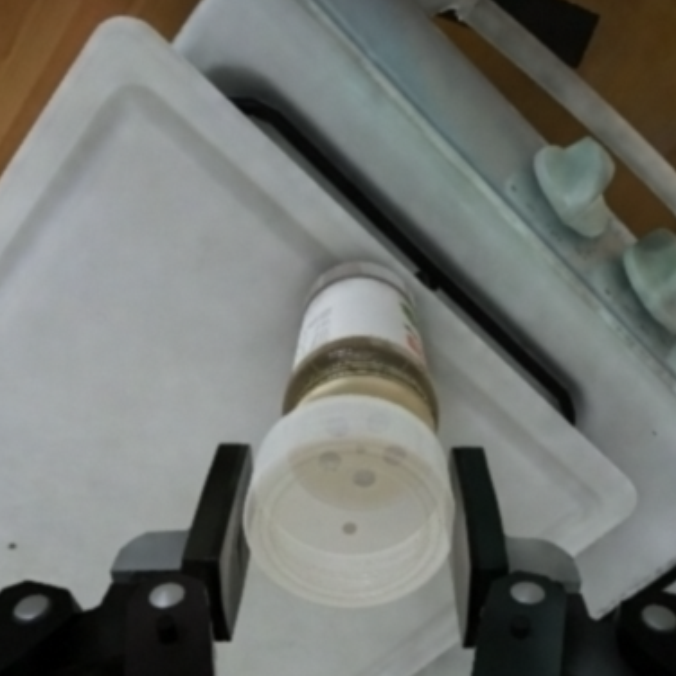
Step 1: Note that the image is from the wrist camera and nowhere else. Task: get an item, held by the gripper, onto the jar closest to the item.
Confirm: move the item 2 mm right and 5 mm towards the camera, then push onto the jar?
No. That move goes the wrong way. Move the item 2 mm right and 5 mm away from the camera. Then guide it straight on.
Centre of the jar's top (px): [360, 449]
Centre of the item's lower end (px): [350, 481]
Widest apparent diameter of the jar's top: 153 px
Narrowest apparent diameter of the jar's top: 132 px
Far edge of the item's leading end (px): [349, 557]
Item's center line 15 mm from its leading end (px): [349, 520]
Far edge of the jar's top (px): [359, 513]
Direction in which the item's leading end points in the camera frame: [0.02, -0.47, 0.88]
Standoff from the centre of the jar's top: 23 mm
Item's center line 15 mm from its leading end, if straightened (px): [349, 520]
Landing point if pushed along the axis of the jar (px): [352, 434]
